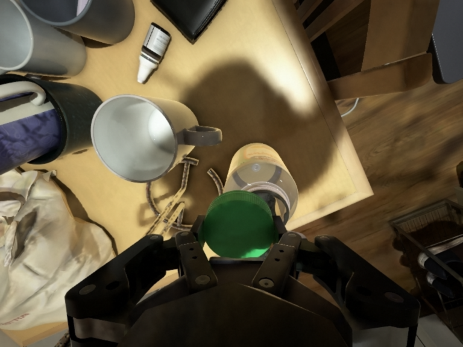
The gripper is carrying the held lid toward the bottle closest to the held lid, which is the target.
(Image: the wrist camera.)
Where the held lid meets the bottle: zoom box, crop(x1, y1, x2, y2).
crop(190, 100, 360, 270)
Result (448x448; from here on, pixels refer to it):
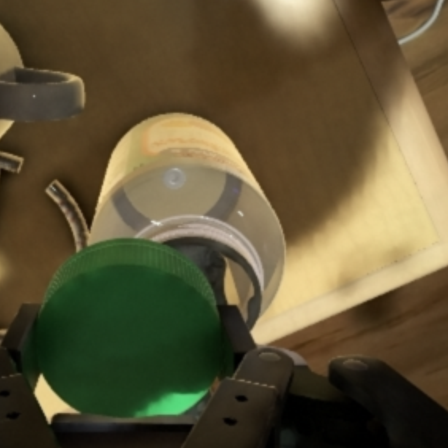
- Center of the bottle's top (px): (190, 301)
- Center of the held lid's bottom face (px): (129, 316)
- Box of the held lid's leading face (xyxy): [43, 237, 216, 388]
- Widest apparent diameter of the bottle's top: 142 px
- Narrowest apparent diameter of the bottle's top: 124 px
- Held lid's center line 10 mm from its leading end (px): (128, 333)
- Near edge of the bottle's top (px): (189, 235)
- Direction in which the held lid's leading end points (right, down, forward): [0.06, -0.33, 0.94]
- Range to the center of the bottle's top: 19.5 cm
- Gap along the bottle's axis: 6.4 mm
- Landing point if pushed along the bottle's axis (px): (130, 307)
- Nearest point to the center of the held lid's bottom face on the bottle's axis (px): (191, 310)
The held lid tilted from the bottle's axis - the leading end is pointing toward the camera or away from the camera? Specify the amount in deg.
1° toward
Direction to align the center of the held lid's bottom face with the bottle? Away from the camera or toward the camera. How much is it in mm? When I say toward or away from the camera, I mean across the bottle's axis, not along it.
2.1 mm toward
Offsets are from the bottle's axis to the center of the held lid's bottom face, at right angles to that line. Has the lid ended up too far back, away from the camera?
Yes
